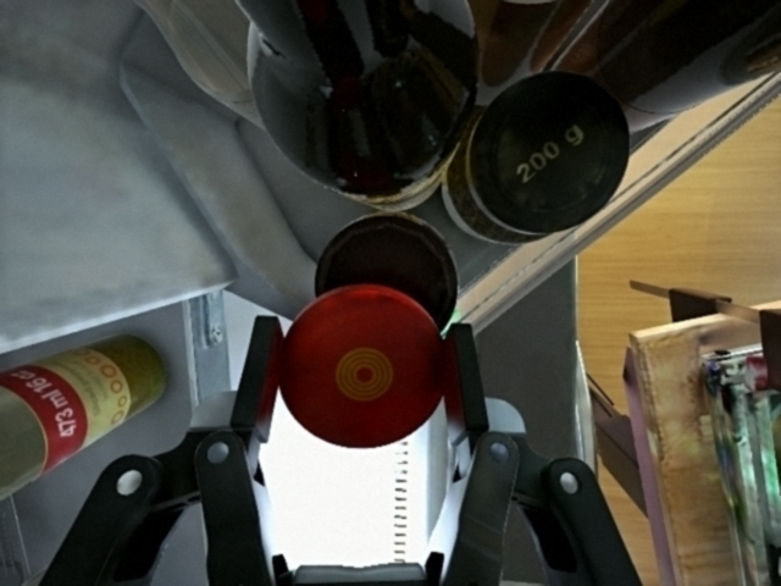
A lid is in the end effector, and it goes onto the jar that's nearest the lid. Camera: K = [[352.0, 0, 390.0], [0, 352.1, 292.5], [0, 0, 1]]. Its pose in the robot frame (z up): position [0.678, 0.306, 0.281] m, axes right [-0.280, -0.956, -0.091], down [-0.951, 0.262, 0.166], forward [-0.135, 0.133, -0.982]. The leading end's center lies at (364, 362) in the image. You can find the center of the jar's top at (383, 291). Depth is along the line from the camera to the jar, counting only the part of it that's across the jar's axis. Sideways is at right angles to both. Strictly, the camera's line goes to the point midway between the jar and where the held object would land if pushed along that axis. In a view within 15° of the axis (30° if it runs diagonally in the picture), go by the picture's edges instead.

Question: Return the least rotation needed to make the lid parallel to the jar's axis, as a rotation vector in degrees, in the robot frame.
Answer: [-9, 5, 0]

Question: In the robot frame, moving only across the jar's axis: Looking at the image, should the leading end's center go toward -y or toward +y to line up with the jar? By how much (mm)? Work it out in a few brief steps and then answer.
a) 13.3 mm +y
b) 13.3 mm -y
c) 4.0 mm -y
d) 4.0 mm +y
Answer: Move to the right ≈ -6.7 mm, along [-0.69, -0.72, 0.00]
Move away from the viewer ≈ -26.2 mm, along [-0.72, 0.69, 0.00]
y: -6.7 × -0.72 + -26.2 × 0.69 = -13.3 mm
Answer: b

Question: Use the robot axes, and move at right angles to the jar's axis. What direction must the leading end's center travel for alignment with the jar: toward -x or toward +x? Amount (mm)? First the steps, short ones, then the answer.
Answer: Move to the right ≈ -6.7 mm, along [-0.69, -0.72, 0.00]
Move away from the viewer ≈ -26.2 mm, along [-0.72, 0.69, 0.00]
x: -6.7 × -0.69 + -26.2 × -0.72 = 23.5 mm
Answer: 23.5 mm +x

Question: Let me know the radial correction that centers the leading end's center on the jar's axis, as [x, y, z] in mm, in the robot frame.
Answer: [23.5, -13.2, 0.0]

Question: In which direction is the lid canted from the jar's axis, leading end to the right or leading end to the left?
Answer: Left

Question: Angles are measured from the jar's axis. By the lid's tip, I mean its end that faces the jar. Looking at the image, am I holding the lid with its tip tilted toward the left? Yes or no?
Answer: Yes

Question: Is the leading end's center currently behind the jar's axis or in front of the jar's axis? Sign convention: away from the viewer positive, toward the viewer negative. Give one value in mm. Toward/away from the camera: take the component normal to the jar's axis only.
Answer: 26.2
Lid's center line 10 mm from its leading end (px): (364, 373)

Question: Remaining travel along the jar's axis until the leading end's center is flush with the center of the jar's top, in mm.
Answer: Can't tell exactly when looking along the axis: roughly 0 to 16 mm. A look from the side would help.
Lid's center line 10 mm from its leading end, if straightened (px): (359, 372)
